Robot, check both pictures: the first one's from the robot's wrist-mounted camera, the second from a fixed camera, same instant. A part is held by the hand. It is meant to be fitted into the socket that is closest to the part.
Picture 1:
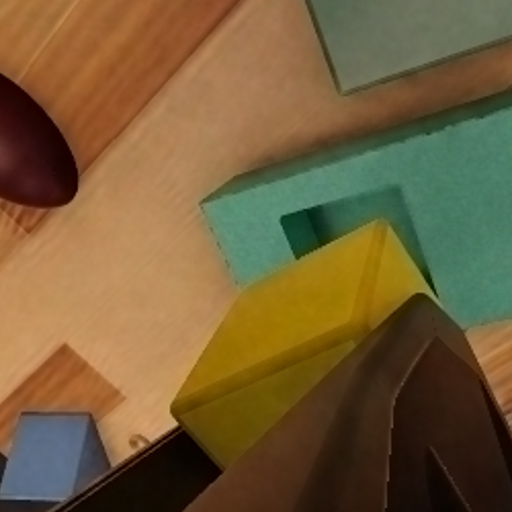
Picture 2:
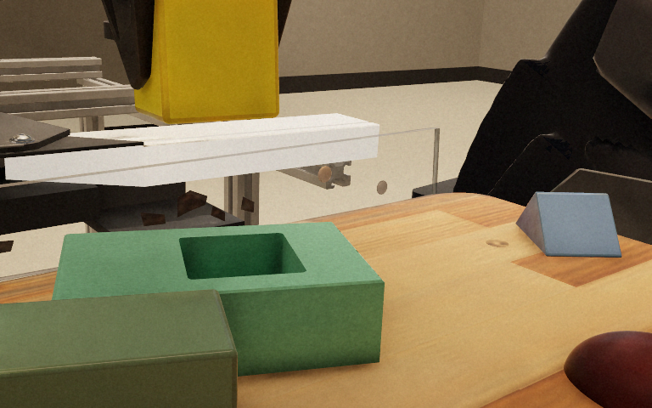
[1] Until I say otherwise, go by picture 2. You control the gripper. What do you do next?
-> Tilt the part's rear end 2° right and 4° toward the camera, pivoting on its leading end. Turn it 12° clockwise, as seen from its rear end. Move the part 8.9 mm right and 6.5 mm away from the camera. Then slide it straight in.
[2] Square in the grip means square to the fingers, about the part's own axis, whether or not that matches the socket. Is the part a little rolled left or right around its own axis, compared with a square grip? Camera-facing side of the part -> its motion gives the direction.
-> left
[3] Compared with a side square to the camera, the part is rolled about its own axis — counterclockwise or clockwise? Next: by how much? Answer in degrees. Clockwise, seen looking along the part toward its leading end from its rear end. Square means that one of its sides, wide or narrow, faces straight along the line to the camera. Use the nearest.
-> 18° counterclockwise
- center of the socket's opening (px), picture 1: (359, 260)
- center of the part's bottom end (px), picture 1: (358, 320)
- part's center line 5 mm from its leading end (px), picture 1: (354, 338)
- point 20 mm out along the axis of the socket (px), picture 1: (341, 301)
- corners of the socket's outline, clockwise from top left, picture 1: (277, 216), (398, 182), (440, 303), (325, 329)
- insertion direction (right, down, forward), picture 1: [0.15, -0.36, 0.92]
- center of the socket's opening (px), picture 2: (239, 254)
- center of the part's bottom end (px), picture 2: (205, 115)
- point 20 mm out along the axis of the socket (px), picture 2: (239, 184)
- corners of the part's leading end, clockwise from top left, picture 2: (134, 112), (238, 107), (281, 118), (164, 125)
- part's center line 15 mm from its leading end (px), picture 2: (202, 54)
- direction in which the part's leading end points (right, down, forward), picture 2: [0.01, 0.97, 0.23]
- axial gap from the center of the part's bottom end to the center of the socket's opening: 39.5 mm
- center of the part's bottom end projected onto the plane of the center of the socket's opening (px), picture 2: (206, 263)
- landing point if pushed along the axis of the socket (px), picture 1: (390, 230)
